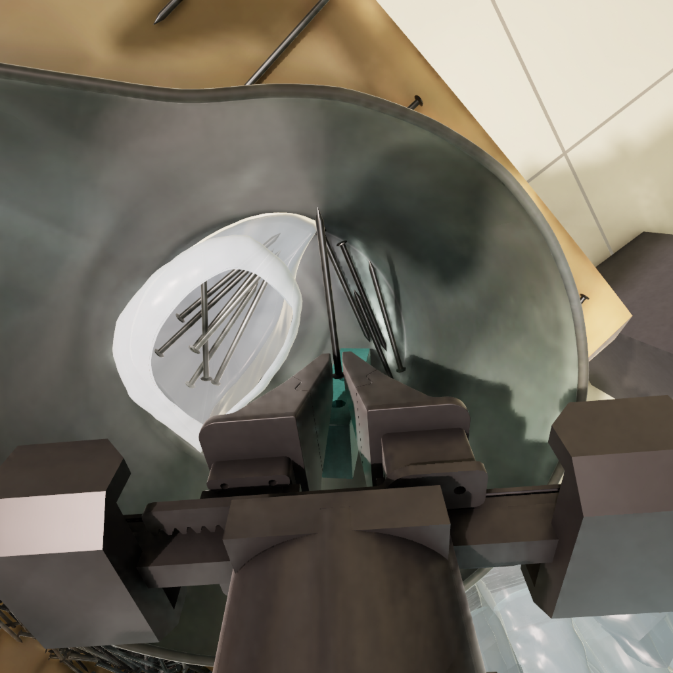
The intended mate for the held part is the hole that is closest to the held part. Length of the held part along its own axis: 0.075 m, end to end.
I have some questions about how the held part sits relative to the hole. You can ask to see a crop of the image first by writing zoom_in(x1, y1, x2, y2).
zoom_in(280, 300, 400, 420)
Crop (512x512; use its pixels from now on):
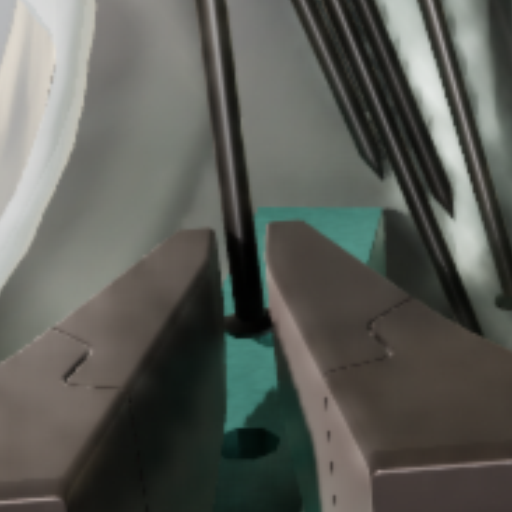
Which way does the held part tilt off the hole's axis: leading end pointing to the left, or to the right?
Right
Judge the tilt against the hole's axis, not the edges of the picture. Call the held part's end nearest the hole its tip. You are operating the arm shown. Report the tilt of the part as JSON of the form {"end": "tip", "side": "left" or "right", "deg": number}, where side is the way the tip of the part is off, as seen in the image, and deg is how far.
{"end": "tip", "side": "right", "deg": 3}
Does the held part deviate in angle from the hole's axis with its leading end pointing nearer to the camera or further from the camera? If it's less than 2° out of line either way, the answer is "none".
none
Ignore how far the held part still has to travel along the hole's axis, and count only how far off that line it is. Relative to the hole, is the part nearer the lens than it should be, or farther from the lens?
Farther
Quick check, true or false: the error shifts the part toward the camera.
False
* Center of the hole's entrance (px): x=245, y=443
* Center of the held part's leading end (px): x=252, y=328
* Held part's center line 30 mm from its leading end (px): x=218, y=61
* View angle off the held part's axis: 66°
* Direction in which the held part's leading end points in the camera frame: [0.12, 0.94, 0.33]
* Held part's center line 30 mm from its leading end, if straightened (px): x=234, y=59
